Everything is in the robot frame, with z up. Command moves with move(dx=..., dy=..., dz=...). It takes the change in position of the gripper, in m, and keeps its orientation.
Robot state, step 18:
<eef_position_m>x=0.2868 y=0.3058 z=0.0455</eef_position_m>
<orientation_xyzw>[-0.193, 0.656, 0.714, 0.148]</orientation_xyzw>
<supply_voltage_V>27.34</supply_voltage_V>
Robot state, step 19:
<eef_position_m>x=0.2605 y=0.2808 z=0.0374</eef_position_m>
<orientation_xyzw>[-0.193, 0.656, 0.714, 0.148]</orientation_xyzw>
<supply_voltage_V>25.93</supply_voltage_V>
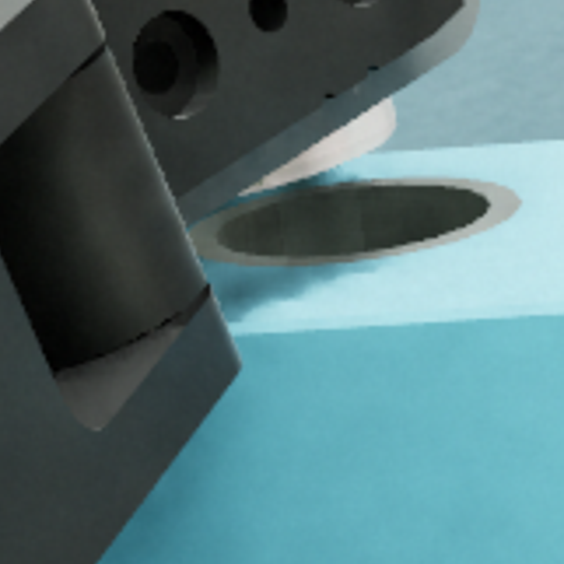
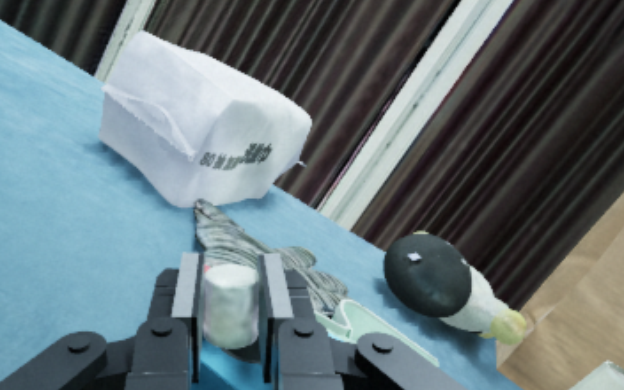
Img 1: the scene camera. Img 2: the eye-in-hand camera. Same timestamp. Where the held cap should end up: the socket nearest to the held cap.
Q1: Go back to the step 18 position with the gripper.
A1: move(dx=0.0263, dy=0.0250, dz=0.0081)
